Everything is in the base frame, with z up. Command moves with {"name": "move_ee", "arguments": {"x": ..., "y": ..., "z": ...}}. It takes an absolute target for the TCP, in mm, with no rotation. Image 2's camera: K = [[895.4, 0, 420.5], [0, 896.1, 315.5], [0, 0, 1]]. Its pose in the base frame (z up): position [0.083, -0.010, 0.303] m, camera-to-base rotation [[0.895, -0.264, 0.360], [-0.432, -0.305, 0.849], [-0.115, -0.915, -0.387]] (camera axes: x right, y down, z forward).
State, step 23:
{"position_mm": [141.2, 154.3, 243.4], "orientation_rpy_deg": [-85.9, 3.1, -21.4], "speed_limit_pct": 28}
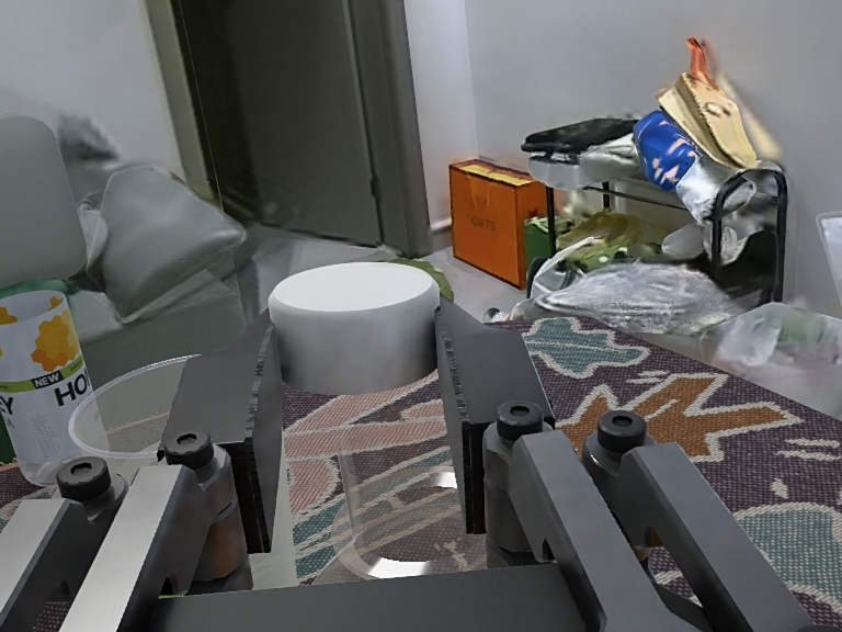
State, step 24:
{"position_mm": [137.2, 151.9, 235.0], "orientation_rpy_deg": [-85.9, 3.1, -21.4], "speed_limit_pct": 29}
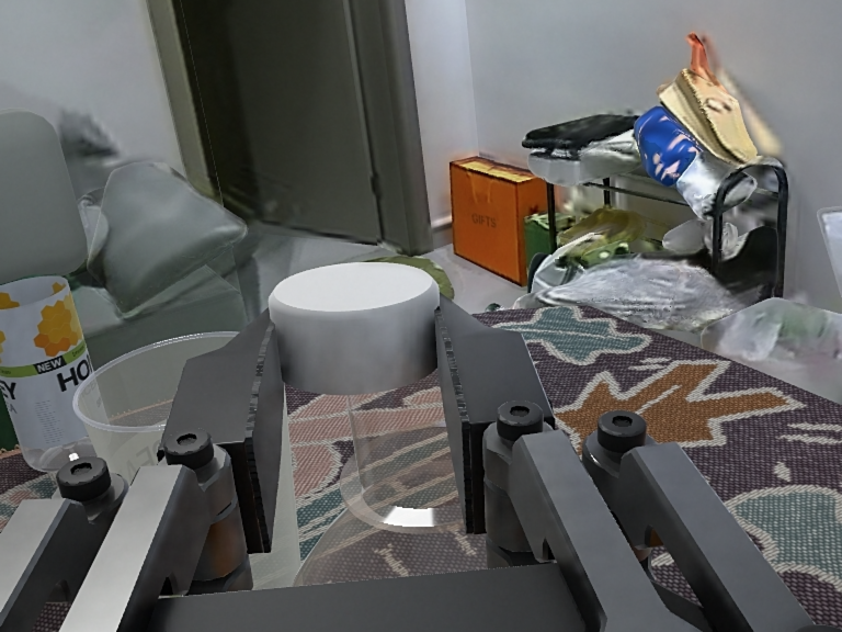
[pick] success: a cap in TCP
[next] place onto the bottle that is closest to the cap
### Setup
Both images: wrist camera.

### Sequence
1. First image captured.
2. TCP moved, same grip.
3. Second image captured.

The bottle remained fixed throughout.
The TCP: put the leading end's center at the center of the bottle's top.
{"name": "move_ee", "arguments": {"x": 144.6, "y": 139.2, "z": 214.8}}
